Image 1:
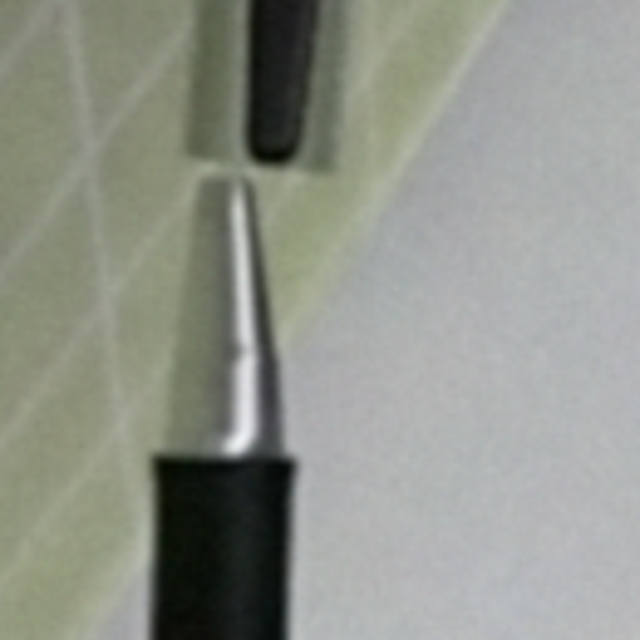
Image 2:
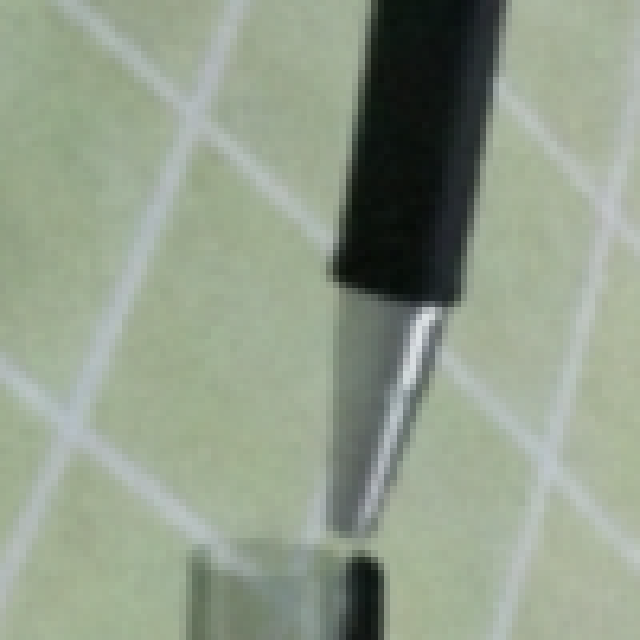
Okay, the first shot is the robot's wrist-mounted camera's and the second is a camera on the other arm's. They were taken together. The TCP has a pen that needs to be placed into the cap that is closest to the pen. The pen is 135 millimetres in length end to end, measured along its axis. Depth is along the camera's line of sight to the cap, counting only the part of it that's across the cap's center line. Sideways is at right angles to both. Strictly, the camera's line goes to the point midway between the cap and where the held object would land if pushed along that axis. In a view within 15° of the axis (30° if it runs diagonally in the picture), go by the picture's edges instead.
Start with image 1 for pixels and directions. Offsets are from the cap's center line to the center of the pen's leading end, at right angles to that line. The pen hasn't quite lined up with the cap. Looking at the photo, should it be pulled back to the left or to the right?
It should be pulled back to the right.

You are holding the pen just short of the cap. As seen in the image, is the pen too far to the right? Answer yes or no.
No

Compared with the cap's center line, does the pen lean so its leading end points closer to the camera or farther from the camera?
Farther

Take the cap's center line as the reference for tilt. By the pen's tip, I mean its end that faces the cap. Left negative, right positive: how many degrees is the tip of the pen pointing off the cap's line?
-6°

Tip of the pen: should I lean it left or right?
Right.

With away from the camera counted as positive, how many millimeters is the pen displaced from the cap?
-7 mm

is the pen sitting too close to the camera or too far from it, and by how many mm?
too close to the camera, 7 mm
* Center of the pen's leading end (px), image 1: [225, 177]
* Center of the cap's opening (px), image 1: [259, 166]
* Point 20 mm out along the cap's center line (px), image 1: [222, 501]
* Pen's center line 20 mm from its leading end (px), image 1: [222, 536]
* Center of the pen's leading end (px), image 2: [348, 532]
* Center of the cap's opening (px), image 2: [266, 557]
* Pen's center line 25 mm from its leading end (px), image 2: [420, 134]
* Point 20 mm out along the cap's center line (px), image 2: [279, 224]
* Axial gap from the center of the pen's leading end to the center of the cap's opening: 1 mm
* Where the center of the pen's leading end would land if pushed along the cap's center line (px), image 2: [347, 543]
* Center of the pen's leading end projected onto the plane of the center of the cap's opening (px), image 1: [226, 163]

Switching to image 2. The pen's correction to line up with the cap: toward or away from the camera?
Toward

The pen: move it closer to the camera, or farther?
Closer
